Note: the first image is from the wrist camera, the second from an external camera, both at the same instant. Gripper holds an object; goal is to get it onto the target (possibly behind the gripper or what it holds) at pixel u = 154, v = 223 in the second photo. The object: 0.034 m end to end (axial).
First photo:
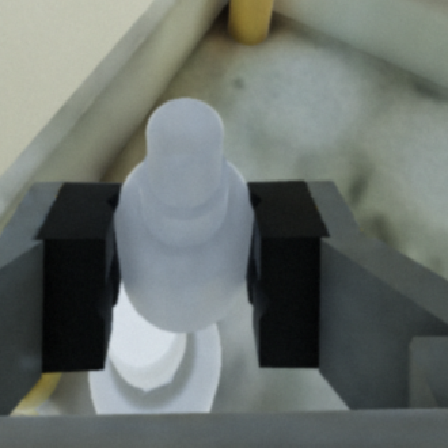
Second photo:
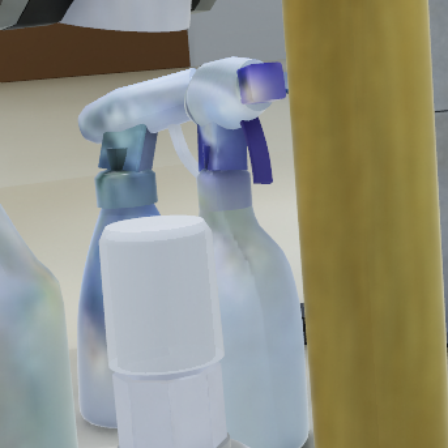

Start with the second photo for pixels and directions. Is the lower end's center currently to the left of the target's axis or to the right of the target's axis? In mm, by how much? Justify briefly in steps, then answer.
Lower end at (113, 19), target at (154, 223)
Gap along the axis ≈ 31.8 mm
Pushed straight on, it lands at (134, 234)
Its miss has a component of 21.4 px to the left
Scale that way ≈ 6.67 px/mm
Offset = 21.4 / 6.67 = 3.2 mm
=> Left, 3.2 mm

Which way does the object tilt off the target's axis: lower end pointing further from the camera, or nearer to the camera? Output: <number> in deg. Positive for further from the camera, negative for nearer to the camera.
8

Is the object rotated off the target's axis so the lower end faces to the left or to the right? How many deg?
Left, 8°

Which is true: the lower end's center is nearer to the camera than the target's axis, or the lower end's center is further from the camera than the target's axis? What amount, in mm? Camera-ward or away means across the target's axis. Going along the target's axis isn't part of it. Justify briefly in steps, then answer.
Lower end at (113, 19), target at (154, 223)
Gap along the axis ≈ 31.8 mm
Pushed straight on, it lands at (134, 234)
Its miss has a component of 9.3 px nearer to the camera
Scale that way ≈ 1.02 px/mm
Offset = 9.3 / 1.02 = 9.1 mm
=> Nearer, 9.1 mm
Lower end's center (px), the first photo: (184, 254)
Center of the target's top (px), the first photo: (142, 317)
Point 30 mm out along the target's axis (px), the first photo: (130, 280)
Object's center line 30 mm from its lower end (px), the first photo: (184, 143)
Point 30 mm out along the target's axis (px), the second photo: (136, 29)
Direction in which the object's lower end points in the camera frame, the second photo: [-0.11, 0.96, 0.27]
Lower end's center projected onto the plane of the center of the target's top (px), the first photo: (186, 297)

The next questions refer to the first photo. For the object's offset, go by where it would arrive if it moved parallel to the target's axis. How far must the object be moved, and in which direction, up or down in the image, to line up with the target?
3.4 mm down

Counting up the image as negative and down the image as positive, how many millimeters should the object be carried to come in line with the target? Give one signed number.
+3.4 mm
